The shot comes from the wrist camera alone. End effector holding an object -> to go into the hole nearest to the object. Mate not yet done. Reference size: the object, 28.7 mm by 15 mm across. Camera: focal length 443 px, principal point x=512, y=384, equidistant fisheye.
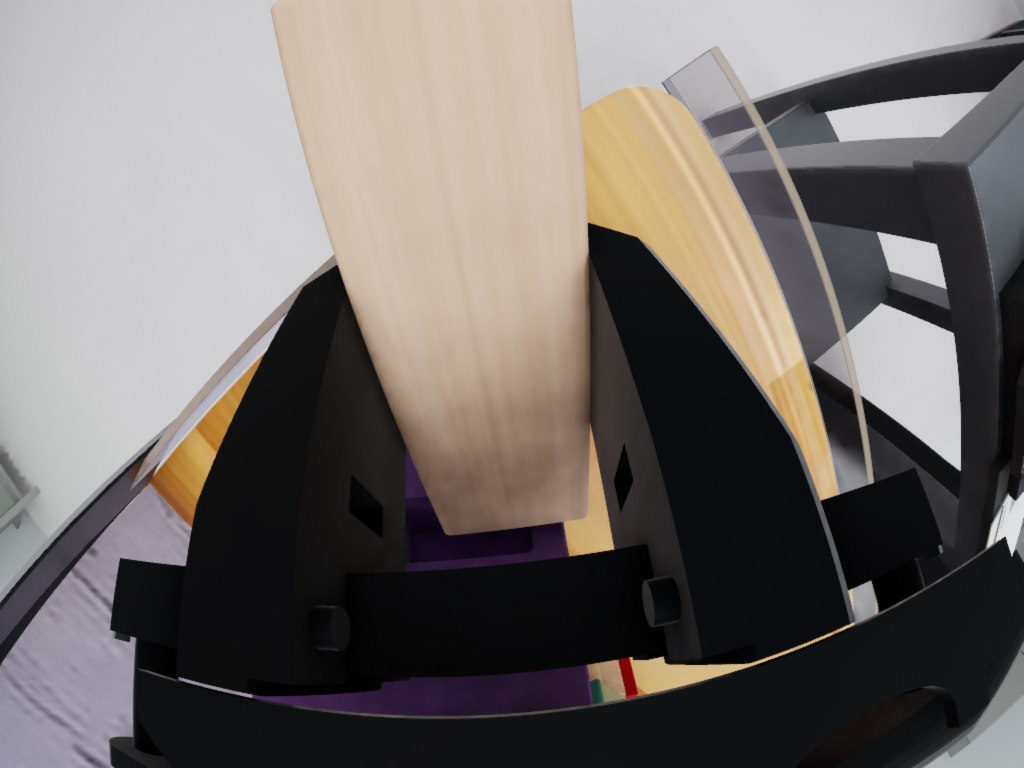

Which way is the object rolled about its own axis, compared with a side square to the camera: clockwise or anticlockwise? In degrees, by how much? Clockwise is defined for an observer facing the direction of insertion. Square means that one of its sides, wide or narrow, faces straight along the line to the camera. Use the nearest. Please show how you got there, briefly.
Across its leading end, its midline runs from x=445, y=507 to x=582, y=489
Square to the camera, that would run from x=445, y=511 to x=580, y=485
So it's rolled about 5° clockwise
Final answer: 5 degrees clockwise

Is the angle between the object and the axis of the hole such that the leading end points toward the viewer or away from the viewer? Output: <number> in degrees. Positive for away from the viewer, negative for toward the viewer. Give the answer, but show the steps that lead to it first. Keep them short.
If it were straight, the object would be seen about 34° from end-on
It's seen about 35° from end-on
Its back end leans 35 - 34 = 1° away from the viewer, so its leading end points toward the viewer
Final answer: -1

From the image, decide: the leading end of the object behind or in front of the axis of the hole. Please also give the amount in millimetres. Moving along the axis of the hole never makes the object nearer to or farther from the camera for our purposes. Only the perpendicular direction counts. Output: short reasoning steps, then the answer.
Leading end at x=513, y=499, hole at x=458, y=524
Gap along the axis ≈ 3.4 mm
Pushed straight in, it lands at x=515, y=508
Its miss has a component of 0.9 px away from the viewer
Scale that way ≈ 3.91 px/mm
Offset = 0.9 / 3.91 = 0.2 mm
Final answer: 0.2 mm behind

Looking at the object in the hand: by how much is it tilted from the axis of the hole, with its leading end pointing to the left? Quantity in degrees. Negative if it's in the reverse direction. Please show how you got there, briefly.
Leading end at x=513, y=499
50 mm back along its center line: x=471, y=279
If it were straight, that would be at x=474, y=280
The difference has a component of 3.2 px to the left
At about 7.57 px/mm, that's 3.2 / 7.57 = 0.4 mm
Its back end leans asin(0.4 / 50) = 0° that way
Final answer: 0
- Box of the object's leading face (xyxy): [445, 462, 588, 538]
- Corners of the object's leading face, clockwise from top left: x=446, y=479, x=575, y=462, x=588, y=519, x=445, y=538
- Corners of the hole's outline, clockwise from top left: x=393, y=499, x=525, y=485, x=533, y=551, x=386, y=563
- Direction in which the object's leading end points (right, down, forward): [0.11, 0.75, 0.65]
